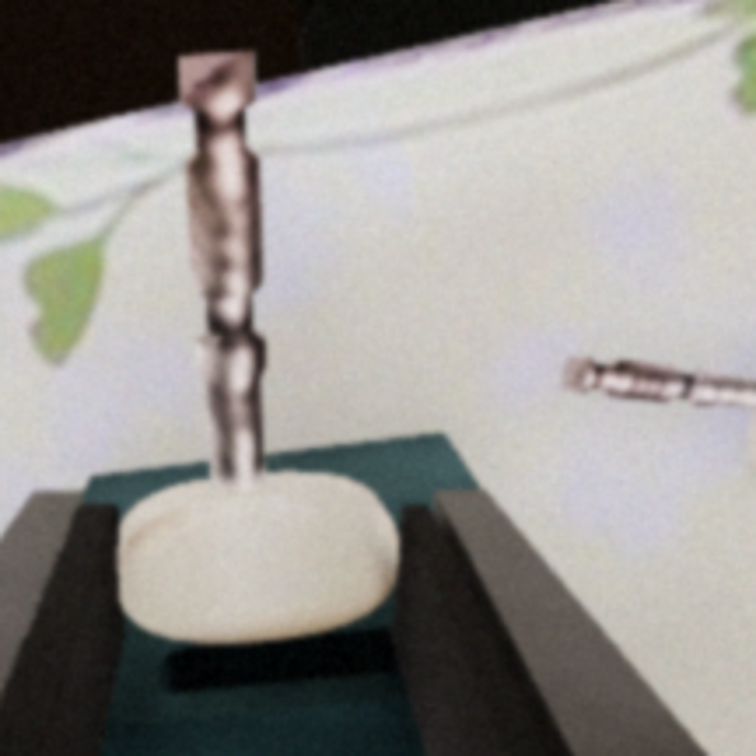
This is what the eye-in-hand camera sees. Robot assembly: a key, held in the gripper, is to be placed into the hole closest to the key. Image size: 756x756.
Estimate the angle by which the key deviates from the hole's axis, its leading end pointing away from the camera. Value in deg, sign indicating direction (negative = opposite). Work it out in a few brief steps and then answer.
If it were straight, the key would be seen about 65° from end-on
It's seen about 60° from end-on
Its tail end leans 65 - 60 = 5° toward the camera, so its leading end points away from the camera
Answer: 5
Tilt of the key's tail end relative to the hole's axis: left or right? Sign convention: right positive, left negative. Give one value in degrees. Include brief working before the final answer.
Leading end at (260, 628)
30 mm back along its center line: (241, 270)
If it were straight, that would be at (213, 269)
The difference has a component of 27.8 px right
At about 13.55 px/mm, that's 27.8 / 13.55 = 2.1 mm
Its tail end leans asin(2.1 / 30) = 4° that way, so its leading end points left
Answer: 4
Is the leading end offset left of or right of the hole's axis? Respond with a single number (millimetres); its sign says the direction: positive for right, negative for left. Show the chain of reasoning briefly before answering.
Leading end at (260, 628), hole at (305, 657)
Gap along the axis ≈ 2.9 mm
Pushed straight in, it lands at (264, 658)
Its miss has a component of 40.4 px left
Scale that way ≈ 11.46 px/mm
Offset = 40.4 / 11.46 = 3.5 mm
Answer: -3.5
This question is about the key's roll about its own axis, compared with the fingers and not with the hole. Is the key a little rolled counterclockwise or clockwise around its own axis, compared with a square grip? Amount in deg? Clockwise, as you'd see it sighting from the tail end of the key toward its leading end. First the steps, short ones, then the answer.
Across its leading end, its midline runs from (161, 639) to (359, 618)
Square in the fingers, that would run from (161, 633) to (360, 623)
So it's rolled about 6° counterclockwise
Answer: counterclockwise, 6°
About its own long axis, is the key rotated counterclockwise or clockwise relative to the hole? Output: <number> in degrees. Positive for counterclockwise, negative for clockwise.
7
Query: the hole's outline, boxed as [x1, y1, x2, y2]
[155, 621, 463, 695]
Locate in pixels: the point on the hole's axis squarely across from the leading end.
(301, 627)
